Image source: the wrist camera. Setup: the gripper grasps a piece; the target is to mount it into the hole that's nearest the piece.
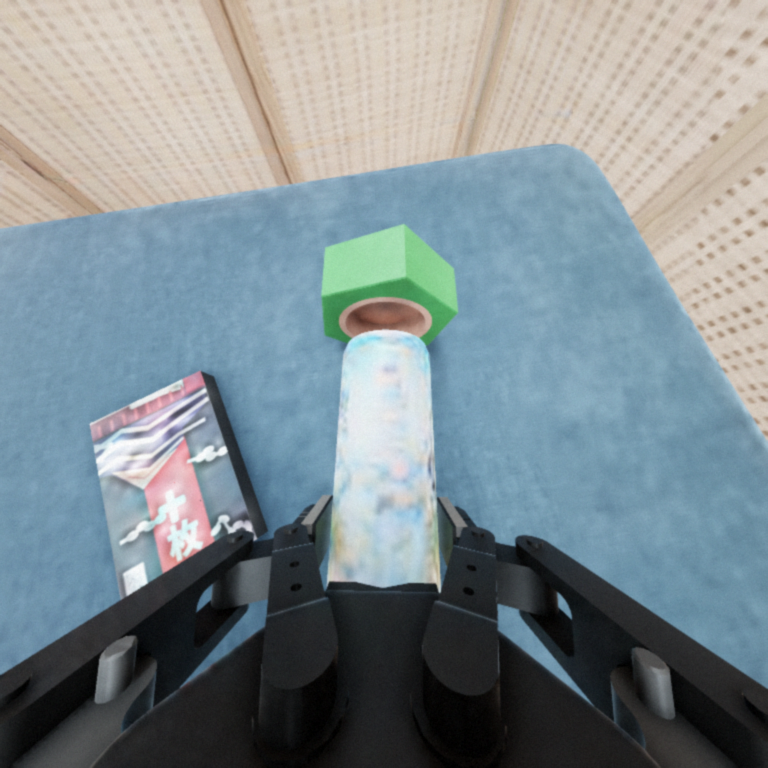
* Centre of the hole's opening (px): (385, 325)
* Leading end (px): (386, 349)
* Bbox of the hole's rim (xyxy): [345, 301, 425, 343]
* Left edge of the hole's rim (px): (345, 326)
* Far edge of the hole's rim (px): (385, 343)
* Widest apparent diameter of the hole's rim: 80 px
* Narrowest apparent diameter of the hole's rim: 41 px
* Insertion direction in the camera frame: [0.00, -0.96, 0.27]
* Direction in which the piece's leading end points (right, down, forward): [0.01, -0.96, 0.30]
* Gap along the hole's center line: 21 mm
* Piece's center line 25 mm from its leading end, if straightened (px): (386, 385)
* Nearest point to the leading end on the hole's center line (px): (385, 352)
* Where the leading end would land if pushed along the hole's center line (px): (386, 321)
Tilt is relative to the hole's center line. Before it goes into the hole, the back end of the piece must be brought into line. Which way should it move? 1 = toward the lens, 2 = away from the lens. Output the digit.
2
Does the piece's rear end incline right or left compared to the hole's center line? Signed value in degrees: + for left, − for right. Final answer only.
1
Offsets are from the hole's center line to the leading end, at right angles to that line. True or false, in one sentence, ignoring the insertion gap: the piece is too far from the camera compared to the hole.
False, it is not too far from the camera.
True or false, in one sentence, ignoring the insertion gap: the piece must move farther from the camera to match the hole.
True, it must move farther from the camera.
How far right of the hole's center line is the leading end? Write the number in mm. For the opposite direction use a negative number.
1
